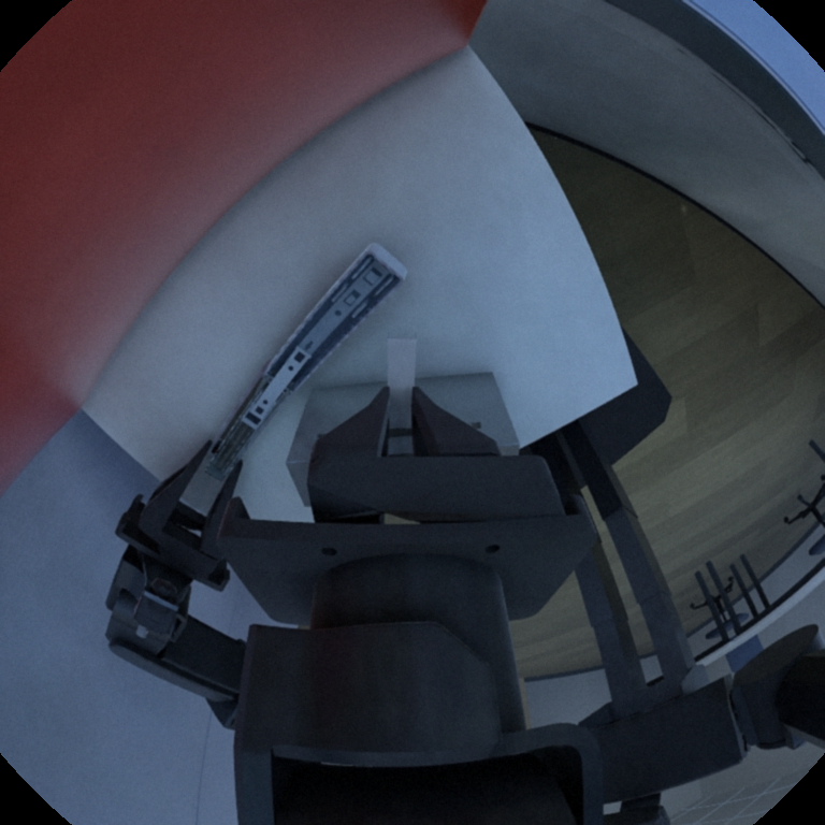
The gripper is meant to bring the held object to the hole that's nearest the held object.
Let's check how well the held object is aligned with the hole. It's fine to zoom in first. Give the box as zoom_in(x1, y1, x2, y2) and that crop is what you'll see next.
zoom_in(340, 340, 480, 480)
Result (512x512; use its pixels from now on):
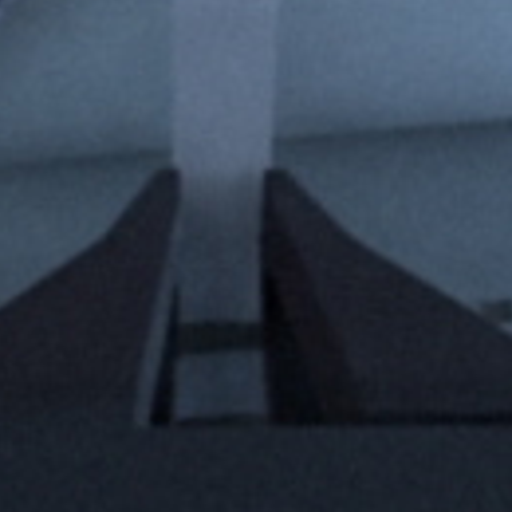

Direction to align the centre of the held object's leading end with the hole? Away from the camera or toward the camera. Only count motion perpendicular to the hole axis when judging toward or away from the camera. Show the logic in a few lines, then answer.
Leading end at (218, 307), hole at (222, 335)
Gap along the axis ≈ 3.9 mm
Pushed straight in, it lands at (221, 328)
Its miss has a component of 7.9 px away from the camera
Scale that way ≈ 4.31 px/mm
Offset = 7.9 / 4.31 = 1.8 mm
Answer: Toward

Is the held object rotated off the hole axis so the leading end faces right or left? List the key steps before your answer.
Leading end at (218, 307)
30 mm back along its center line: (222, 127)
If it were straight, that would be at (192, 128)
The difference has a component of 29.1 px right
At about 7.61 px/mm, that's 29.1 / 7.61 = 3.8 mm
Its back end leans asin(3.8 / 30) = 7° that way, so its leading end points left
Answer: Left

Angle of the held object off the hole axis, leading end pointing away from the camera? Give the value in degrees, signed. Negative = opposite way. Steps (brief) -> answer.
Leading end at (218, 307)
30 mm back along its center line: (222, 127)
If it were straight, that would be at (192, 128)
The difference has a component of 1.9 px toward the camera
At about 3.81 px/mm, that's 1.9 / 3.81 = 0.5 mm
Its back end leans asin(0.5 / 30) = 1° that way, so its leading end points away from the camera
Answer: 1

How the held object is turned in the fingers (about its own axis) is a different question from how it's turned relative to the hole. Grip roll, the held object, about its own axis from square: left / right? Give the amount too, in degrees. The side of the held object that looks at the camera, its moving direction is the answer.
1° left

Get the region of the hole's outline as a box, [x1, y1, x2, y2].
[174, 315, 270, 356]

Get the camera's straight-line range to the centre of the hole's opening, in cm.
19.6 cm

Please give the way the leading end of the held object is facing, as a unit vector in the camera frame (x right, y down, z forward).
[-0.04, 0.80, 0.59]

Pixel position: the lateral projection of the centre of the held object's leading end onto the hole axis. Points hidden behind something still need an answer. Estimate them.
(219, 314)
